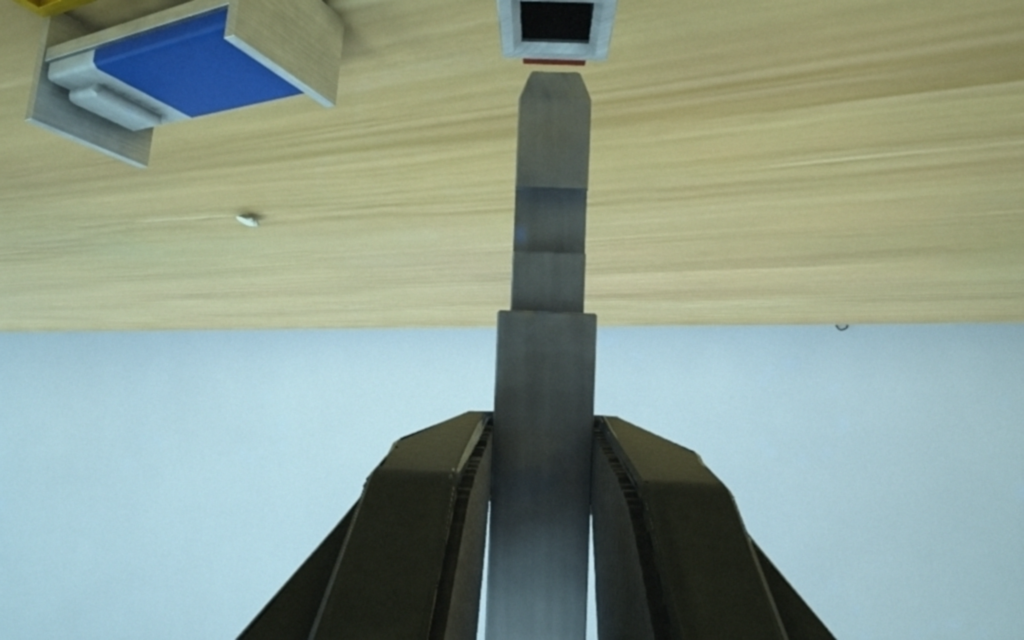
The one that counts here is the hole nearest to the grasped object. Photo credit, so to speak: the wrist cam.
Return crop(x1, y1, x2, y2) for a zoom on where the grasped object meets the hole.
crop(350, 0, 740, 390)
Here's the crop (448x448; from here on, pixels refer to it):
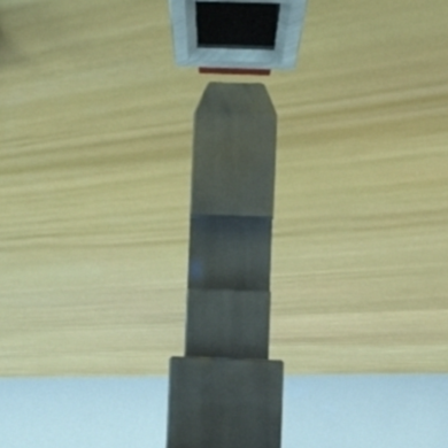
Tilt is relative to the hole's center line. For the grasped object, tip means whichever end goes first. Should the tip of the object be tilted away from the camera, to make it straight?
Yes
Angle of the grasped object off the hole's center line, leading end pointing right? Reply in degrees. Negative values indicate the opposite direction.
-1
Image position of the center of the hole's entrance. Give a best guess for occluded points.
(236, 33)
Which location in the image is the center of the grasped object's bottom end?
(235, 92)
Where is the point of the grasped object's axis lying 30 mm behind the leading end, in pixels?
(225, 357)
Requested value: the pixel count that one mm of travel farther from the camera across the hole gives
5.2
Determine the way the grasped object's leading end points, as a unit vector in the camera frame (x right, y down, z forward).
[0.04, -1.00, 0.03]
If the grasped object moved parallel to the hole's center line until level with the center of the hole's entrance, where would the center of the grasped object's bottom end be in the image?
(238, 33)
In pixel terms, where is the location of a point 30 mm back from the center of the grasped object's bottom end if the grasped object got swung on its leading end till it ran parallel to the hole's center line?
(222, 352)
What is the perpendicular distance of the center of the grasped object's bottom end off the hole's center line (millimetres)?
0.2 mm
